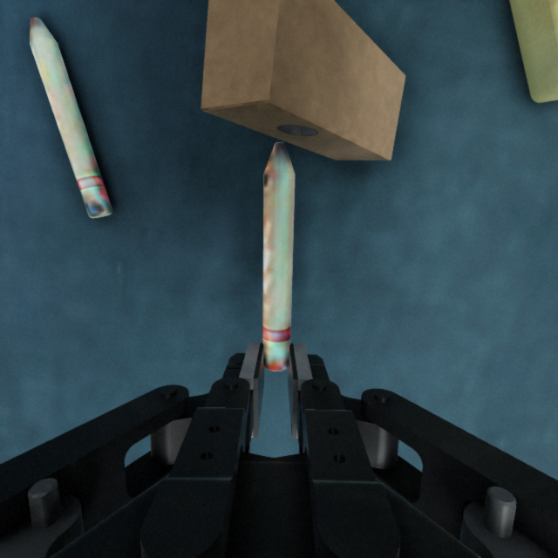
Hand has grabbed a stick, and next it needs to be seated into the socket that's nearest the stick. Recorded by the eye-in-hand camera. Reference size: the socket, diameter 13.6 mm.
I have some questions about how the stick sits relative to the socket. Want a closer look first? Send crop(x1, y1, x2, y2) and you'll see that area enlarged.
crop(220, 100, 370, 250)
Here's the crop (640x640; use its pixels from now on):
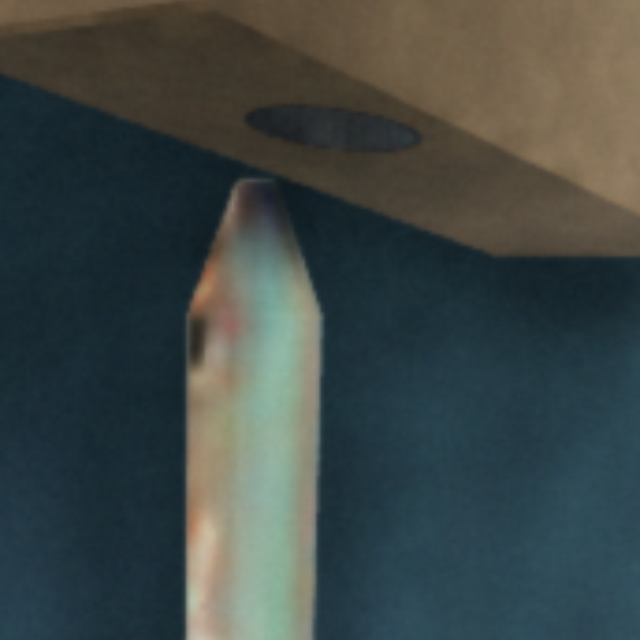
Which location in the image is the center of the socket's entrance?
(332, 129)
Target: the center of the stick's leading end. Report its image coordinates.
(256, 180)
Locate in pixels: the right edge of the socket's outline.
(413, 140)
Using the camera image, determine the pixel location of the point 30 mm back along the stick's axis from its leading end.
(251, 527)
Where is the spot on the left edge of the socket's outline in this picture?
(251, 119)
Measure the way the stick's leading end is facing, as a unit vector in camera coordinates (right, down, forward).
[0.02, -0.97, -0.25]
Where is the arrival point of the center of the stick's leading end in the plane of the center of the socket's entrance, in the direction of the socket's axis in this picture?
(262, 132)
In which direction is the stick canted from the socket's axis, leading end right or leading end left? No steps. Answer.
left
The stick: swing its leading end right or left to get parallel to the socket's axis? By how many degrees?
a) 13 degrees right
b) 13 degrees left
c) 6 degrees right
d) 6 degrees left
c
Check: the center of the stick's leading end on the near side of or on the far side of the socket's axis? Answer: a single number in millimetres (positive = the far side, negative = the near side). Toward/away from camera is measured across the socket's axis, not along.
4.5
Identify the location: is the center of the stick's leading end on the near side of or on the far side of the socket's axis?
far side
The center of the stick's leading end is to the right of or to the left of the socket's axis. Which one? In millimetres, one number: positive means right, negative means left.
-5.9
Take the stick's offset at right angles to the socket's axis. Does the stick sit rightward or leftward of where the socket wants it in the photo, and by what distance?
Leftward, 5.9 mm
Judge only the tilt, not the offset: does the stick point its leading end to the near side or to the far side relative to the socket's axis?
near side
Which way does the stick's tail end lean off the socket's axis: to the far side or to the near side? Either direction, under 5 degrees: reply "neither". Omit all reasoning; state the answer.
neither
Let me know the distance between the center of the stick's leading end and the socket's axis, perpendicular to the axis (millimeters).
7.4 mm
